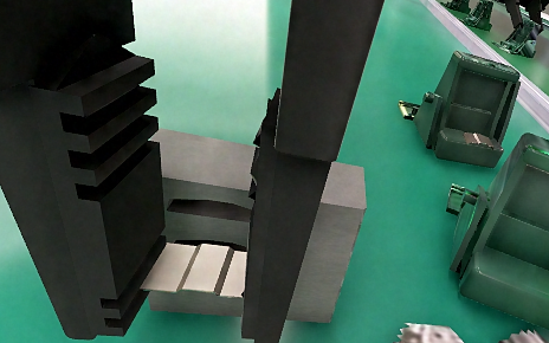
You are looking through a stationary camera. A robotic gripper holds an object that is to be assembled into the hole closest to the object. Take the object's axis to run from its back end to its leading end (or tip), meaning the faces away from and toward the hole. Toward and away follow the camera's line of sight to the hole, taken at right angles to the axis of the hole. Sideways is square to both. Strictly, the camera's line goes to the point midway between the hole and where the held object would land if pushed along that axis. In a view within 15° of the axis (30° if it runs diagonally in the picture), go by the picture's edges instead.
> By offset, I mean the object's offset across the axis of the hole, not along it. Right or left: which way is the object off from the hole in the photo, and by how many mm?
Right, 2.2 mm
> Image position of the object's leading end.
(211, 250)
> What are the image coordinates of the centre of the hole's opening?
(215, 209)
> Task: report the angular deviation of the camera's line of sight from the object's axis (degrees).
49°
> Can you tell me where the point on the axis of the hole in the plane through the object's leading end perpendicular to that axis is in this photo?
(197, 250)
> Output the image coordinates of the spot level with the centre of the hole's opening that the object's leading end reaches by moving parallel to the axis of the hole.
(228, 209)
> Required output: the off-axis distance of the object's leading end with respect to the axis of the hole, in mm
2.5 mm
